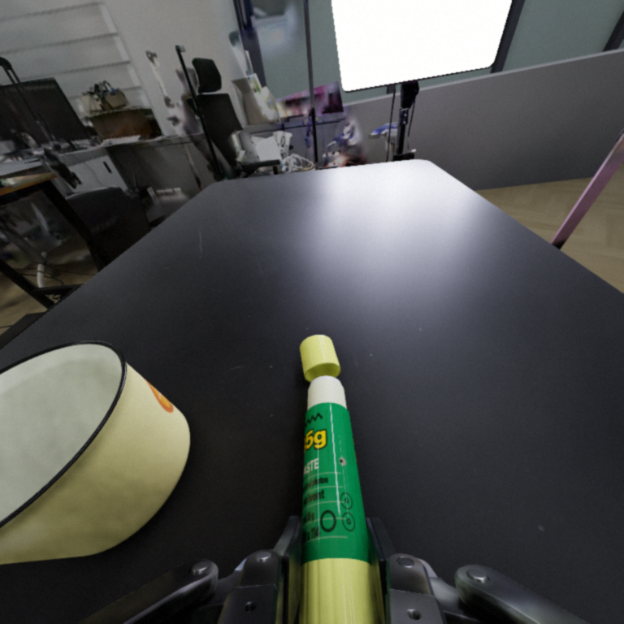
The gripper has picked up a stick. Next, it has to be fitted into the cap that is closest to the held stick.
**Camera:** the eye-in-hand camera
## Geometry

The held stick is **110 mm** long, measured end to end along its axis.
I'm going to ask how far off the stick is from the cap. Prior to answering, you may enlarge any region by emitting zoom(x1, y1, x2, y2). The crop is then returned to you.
zoom(190, 340, 430, 580)
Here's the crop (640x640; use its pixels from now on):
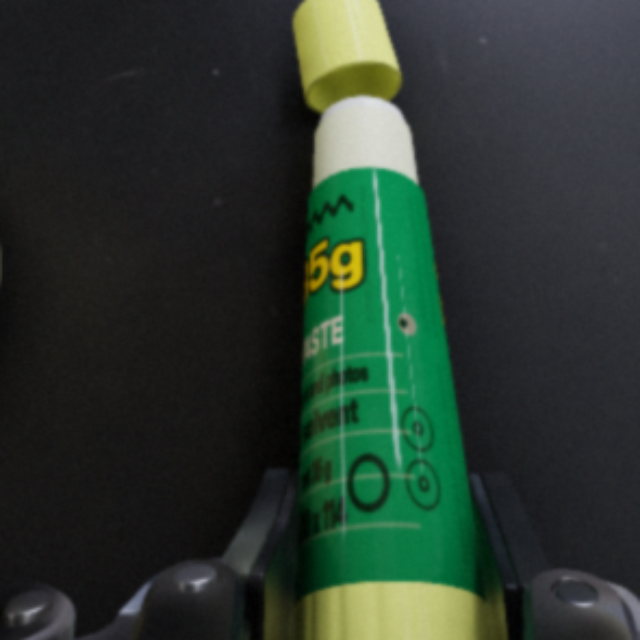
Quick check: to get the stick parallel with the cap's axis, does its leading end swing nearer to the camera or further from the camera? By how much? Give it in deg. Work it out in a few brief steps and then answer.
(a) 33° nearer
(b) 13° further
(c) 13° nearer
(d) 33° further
If it were straight, the stick would be seen about 62° from end-on
It's seen about 49° from end-on
Its rear end leans 62 - 49 = 13° nearer to the camera, so its leading end points further from the camera
=> c
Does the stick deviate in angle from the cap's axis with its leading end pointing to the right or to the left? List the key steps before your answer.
Leading end at (361, 125)
50 mm back along its center line: (372, 309)
If it were straight, that would be at (409, 324)
The difference has a component of 31.0 px to the left
At about 4.5 px/mm, that's 31.0 / 4.5 = 6.9 mm
Its rear end leans asin(6.9 / 50) = 8° that way, so its leading end points to the right
=> Right
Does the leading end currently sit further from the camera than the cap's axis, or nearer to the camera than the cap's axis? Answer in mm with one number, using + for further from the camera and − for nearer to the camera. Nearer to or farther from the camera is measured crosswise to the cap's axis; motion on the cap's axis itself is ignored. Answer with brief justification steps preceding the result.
Leading end at (361, 125), cap at (354, 90)
Gap along the axis ≈ 12.7 mm
Pushed straight in, it lands at (352, 87)
Its miss has a component of 3.6 px nearer to the camera
Scale that way ≈ 1.74 px/mm
Offset = 3.6 / 1.74 = 2.1 mm
=> -2.1
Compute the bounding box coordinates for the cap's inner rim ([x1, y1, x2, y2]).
[309, 63, 397, 115]
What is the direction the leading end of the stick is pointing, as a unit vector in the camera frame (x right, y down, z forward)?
[0.00, -0.52, 0.86]
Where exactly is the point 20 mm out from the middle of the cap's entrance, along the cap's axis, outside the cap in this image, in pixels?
(368, 152)
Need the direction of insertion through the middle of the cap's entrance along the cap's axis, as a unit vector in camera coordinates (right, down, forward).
[-0.17, -0.67, 0.72]
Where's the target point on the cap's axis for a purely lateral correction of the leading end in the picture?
(362, 128)
